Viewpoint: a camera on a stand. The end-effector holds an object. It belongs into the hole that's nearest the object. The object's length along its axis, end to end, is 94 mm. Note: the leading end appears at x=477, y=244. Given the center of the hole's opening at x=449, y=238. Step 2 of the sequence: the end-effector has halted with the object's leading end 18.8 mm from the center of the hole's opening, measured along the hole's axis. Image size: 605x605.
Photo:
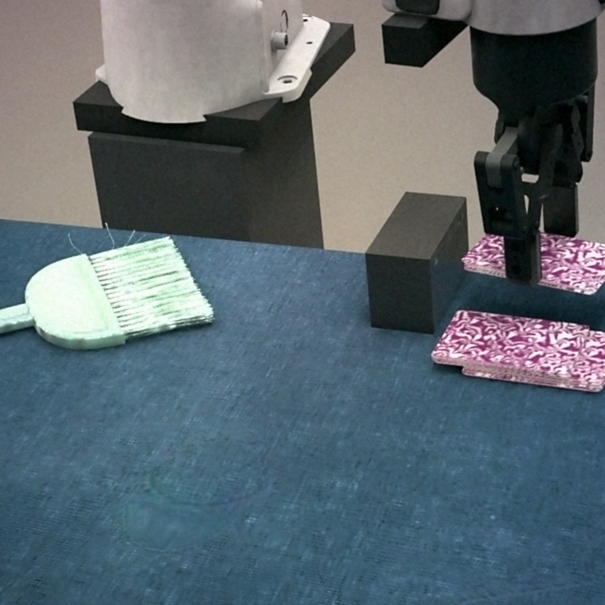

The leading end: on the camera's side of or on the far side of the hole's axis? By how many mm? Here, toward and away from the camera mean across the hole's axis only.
Unclear from this view: somewhere between 4.0 mm to the camera's side and 7.0 mm to the far side. I'd look again from closer, or from another side.
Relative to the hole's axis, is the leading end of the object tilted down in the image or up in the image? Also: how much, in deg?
Up, 5°
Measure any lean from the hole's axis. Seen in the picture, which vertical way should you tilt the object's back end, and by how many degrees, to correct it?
Up, 5°
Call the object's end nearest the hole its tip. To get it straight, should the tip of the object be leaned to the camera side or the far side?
Lean it 6° to the camera side.
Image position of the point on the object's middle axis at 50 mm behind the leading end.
x=549, y=258
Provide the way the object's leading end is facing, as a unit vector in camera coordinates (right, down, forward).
[-0.88, -0.20, 0.44]
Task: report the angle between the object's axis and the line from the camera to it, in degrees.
69°
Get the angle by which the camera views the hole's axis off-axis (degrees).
74°
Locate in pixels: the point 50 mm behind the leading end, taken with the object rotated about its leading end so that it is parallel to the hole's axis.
x=552, y=251
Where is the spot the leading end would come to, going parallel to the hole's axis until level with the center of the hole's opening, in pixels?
x=449, y=241
